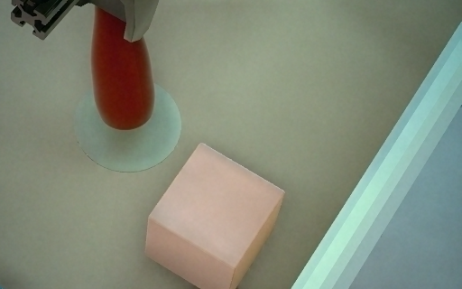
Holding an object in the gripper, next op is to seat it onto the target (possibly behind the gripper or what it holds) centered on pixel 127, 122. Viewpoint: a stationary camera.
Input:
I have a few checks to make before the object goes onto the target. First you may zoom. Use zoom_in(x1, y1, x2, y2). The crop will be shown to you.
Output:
zoom_in(10, 0, 290, 280)
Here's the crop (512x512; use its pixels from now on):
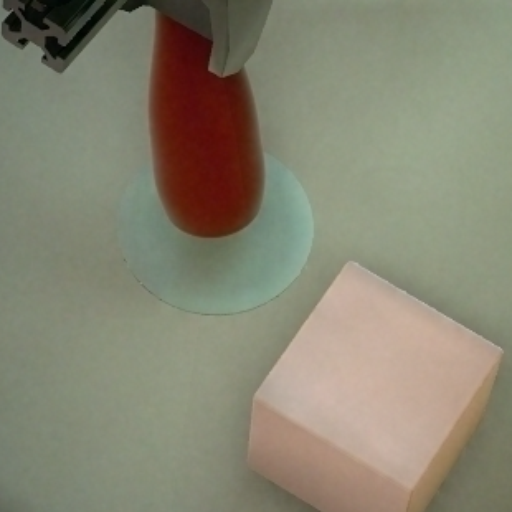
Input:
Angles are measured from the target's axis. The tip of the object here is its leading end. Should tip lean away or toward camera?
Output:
away
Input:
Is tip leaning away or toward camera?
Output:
toward
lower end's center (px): (213, 203)
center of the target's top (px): (215, 224)
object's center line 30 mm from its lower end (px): (198, 78)
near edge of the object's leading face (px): (210, 241)
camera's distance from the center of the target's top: 42.3 cm
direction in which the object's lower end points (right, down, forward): [0.02, 0.65, 0.76]
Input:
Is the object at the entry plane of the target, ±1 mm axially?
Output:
no
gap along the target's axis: 8.0 mm
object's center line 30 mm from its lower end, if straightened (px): (217, 116)
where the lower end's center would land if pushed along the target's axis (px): (212, 224)
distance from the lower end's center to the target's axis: 0.6 mm
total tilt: 16°
